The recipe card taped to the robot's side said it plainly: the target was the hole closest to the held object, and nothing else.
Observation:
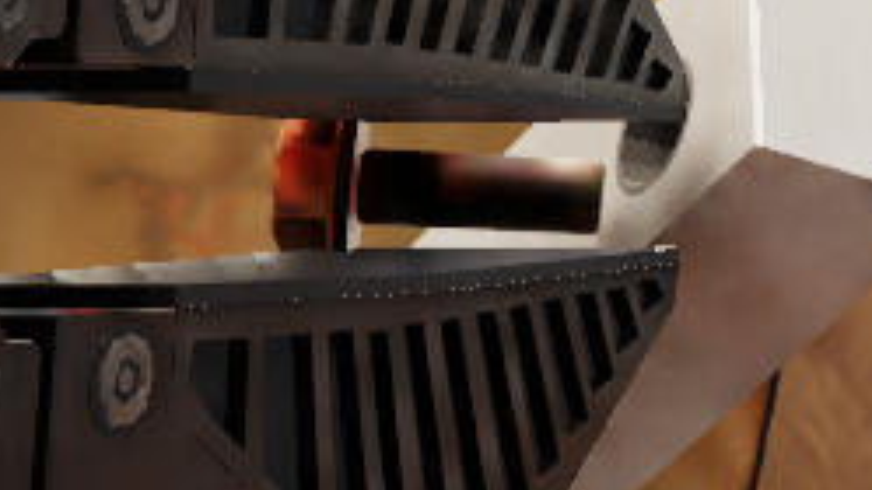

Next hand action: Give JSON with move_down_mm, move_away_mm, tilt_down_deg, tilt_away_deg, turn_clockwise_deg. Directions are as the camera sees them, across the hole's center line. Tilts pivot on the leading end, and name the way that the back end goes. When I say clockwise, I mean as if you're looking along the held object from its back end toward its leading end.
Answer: {"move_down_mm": -6.2, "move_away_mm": 1.3, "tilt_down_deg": -15, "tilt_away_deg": -25, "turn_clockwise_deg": 0}
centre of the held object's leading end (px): [602, 197]
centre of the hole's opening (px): [654, 126]
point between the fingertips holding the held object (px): [496, 184]
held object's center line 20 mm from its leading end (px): [319, 190]
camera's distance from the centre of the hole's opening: 22.3 cm
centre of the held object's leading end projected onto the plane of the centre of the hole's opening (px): [633, 206]
